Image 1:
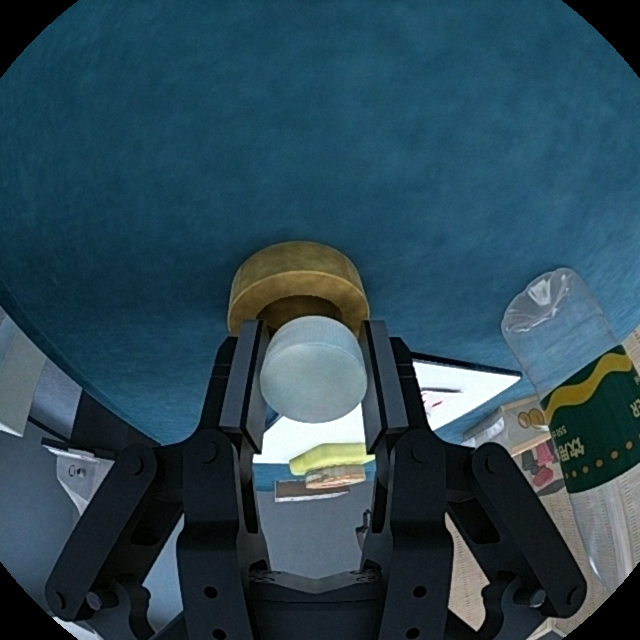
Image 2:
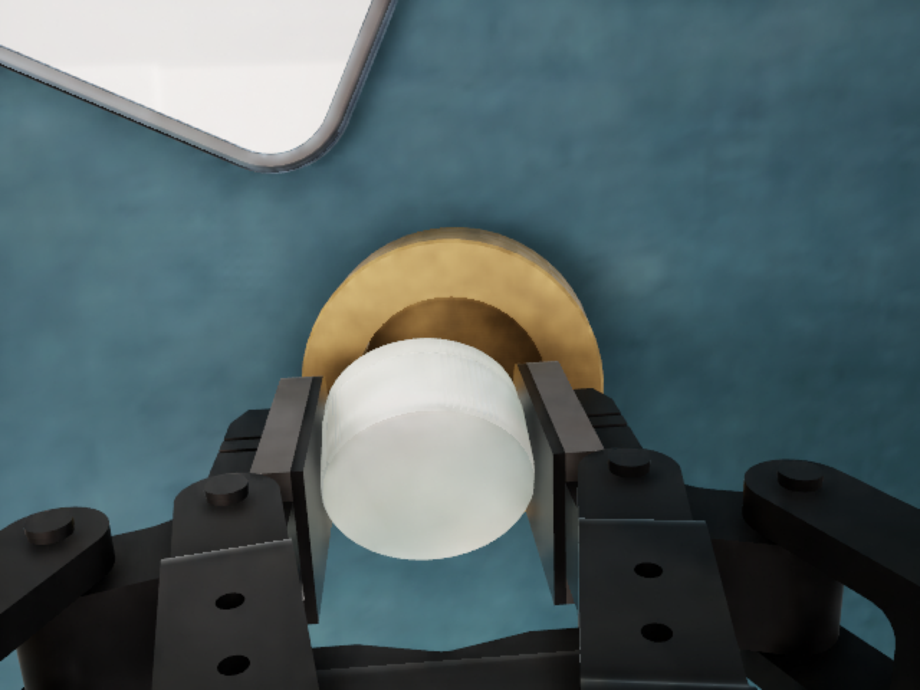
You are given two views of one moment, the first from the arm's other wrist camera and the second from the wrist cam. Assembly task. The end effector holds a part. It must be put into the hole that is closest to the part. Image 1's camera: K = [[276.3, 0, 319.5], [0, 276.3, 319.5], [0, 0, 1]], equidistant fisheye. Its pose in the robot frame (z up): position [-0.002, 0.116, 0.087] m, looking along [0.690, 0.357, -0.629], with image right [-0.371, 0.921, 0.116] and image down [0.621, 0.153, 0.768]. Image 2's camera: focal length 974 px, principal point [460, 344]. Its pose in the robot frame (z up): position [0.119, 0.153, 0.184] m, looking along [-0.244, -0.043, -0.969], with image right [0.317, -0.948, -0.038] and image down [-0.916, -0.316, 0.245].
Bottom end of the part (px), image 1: [314, 356]
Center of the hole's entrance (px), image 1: [299, 326]
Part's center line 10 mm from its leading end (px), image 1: [313, 375]
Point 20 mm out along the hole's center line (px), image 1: [303, 375]
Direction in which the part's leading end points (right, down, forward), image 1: [-0.01, -0.45, 0.89]
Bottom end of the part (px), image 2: [422, 414]
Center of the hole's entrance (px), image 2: [451, 390]
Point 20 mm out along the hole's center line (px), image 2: [445, 429]
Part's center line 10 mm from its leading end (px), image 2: [426, 459]
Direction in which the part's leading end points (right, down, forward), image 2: [-0.09, -0.61, 0.79]
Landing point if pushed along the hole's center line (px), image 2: [428, 390]
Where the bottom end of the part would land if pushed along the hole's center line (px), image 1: [310, 326]

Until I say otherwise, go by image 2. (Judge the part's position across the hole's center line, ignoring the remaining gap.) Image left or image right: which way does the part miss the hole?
Image left

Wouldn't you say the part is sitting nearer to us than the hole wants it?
No

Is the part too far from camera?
Yes

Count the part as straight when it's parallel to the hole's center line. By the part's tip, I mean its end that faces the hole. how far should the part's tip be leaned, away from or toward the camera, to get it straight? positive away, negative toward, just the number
+22°

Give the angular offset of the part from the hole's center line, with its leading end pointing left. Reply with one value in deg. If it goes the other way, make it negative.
11

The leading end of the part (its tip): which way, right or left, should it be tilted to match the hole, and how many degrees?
Right, 11°
